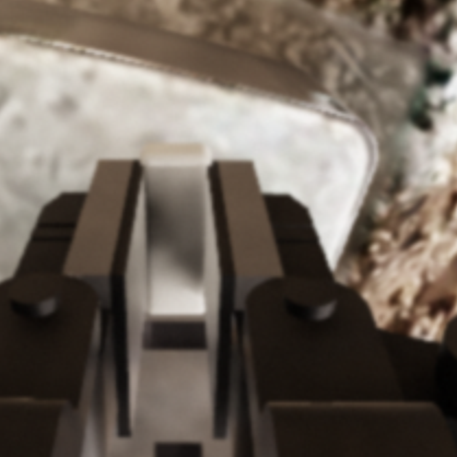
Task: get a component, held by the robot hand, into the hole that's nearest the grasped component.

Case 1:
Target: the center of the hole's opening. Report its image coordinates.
(178, 335)
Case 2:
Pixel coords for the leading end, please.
(175, 306)
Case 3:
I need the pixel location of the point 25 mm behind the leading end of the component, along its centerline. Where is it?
(175, 167)
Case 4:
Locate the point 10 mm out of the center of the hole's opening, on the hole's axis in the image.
(178, 285)
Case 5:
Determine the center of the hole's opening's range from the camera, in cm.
13.6 cm
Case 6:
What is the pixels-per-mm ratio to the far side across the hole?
3.0
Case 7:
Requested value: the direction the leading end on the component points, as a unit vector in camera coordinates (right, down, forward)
[0.04, 0.77, 0.64]
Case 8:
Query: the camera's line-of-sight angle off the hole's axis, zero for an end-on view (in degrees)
58 deg
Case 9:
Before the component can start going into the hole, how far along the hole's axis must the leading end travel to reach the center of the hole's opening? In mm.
11.0 mm
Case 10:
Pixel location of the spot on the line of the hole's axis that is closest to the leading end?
(178, 280)
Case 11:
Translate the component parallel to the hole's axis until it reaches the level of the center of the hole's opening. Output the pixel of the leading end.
(175, 363)
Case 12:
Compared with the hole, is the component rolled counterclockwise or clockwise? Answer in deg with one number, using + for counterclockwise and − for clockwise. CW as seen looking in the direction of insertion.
-1
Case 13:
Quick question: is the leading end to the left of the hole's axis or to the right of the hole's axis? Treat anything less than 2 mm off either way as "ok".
ok
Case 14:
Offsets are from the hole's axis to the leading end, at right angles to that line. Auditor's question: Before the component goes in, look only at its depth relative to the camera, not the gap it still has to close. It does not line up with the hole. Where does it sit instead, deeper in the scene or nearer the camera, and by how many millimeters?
Nearer the camera, 8.9 mm
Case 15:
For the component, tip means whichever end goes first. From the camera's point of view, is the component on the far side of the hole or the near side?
The near side
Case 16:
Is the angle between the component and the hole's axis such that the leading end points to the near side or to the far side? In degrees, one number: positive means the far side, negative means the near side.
8
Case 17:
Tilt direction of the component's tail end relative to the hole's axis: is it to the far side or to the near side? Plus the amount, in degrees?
Near side, 8 deg
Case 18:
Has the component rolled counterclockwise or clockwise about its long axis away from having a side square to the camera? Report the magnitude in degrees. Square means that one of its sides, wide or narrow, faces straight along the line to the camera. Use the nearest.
Clockwise, 1 deg
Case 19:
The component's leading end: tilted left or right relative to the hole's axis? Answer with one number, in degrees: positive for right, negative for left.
0
